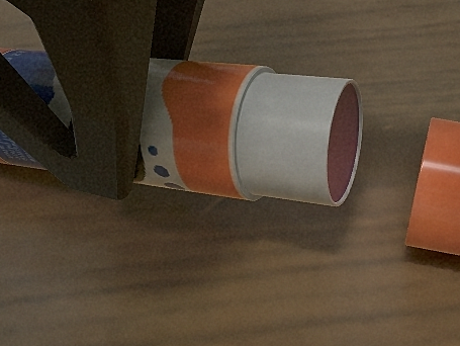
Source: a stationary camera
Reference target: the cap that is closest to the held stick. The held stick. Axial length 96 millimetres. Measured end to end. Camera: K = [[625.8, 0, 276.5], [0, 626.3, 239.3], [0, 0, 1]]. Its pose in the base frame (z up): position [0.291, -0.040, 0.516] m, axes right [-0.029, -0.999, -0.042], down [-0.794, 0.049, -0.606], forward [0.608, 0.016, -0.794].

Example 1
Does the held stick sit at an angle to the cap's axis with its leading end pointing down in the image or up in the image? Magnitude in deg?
Up, 3°
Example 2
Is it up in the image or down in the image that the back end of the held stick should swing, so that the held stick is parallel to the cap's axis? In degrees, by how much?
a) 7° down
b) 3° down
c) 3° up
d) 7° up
c
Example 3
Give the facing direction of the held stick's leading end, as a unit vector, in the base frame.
[-0.36, -0.92, 0.14]
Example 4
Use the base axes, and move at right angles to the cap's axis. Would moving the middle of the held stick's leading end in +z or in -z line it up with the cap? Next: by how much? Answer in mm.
-z, 14.3 mm
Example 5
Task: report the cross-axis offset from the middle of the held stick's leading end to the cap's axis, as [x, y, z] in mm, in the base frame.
[6.7, -2.3, -14.3]
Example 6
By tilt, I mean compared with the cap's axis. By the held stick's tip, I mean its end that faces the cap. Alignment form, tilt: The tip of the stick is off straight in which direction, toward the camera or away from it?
The tip is off straight by 8° toward the camera.
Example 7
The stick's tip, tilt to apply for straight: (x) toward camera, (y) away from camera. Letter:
y
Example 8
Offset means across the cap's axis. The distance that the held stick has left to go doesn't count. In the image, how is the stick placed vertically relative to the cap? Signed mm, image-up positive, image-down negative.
+4.9 mm
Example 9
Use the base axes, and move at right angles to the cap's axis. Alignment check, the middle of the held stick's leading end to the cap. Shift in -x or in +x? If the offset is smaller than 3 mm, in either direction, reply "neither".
+x
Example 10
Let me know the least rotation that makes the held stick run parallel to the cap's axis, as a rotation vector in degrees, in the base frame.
[7, -2, 3]
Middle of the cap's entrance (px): (418,182)
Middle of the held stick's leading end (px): (346,144)
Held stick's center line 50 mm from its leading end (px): (126,120)
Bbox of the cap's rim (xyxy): [405, 122, 430, 240]
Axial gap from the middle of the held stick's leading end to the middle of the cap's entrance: 14.6 mm
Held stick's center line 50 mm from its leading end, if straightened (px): (111,103)
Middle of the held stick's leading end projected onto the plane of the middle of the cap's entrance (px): (422,157)
